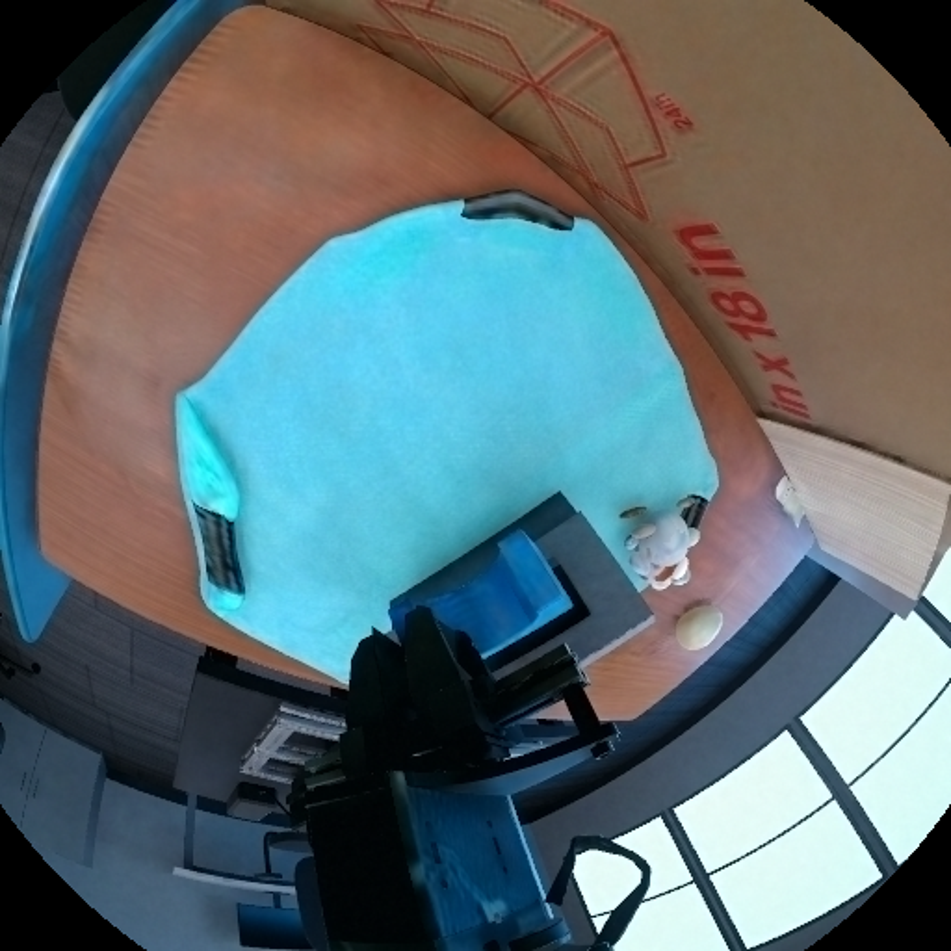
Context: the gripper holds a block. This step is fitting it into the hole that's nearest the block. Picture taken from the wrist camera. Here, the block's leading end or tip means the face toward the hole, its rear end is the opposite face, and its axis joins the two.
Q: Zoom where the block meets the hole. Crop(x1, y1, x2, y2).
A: crop(370, 460, 650, 740)
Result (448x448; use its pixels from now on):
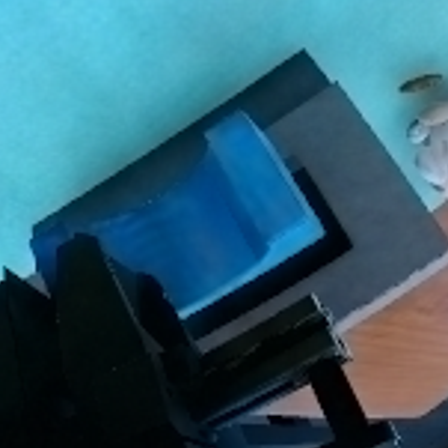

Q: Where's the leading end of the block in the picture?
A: (199, 246)

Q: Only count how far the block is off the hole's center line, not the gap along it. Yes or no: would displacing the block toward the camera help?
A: Yes

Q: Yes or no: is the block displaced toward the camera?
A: No

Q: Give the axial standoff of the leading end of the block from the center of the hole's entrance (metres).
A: 0.0078

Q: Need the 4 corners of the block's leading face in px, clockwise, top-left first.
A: (84, 253), (269, 140), (327, 234), (128, 348)

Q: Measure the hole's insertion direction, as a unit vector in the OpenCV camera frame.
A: [0.42, 0.50, 0.76]

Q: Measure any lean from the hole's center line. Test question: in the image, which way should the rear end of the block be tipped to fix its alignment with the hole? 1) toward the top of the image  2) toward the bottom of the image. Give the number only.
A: 1

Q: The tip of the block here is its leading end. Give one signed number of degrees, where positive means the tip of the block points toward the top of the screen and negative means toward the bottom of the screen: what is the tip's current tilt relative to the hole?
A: 3

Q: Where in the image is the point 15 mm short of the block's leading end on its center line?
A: (179, 240)

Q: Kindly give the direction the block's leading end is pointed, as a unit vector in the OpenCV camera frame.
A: [0.34, 0.42, 0.84]

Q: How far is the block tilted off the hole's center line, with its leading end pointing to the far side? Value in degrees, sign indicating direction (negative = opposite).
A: 7

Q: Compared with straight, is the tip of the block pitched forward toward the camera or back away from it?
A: The tip is pitched back away from the camera.

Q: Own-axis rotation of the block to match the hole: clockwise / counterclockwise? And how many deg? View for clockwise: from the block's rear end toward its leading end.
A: 0°

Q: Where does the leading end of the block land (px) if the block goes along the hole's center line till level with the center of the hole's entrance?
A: (210, 252)

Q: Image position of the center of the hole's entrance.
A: (224, 260)
